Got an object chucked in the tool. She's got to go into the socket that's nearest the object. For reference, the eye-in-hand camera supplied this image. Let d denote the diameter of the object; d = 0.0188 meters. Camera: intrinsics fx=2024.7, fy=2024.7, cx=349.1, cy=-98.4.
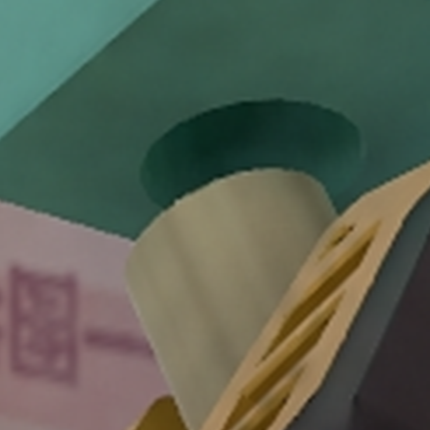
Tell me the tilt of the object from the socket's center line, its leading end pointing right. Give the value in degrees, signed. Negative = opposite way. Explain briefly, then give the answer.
Leading end at (225, 236)
10 mm back along its center line: (270, 331)
If it were straight, that would be at (238, 341)
The difference has a component of 33.2 px right
At about 12.11 px/mm, that's 33.2 / 12.11 = 2.7 mm
Its back end leans asin(2.7 / 10) = 16° that way, so its leading end points left
Final answer: -16
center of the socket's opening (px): (254, 165)
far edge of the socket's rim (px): (260, 223)
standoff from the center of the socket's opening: 6.4 mm
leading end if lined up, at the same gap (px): (262, 227)
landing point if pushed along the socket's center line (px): (217, 174)
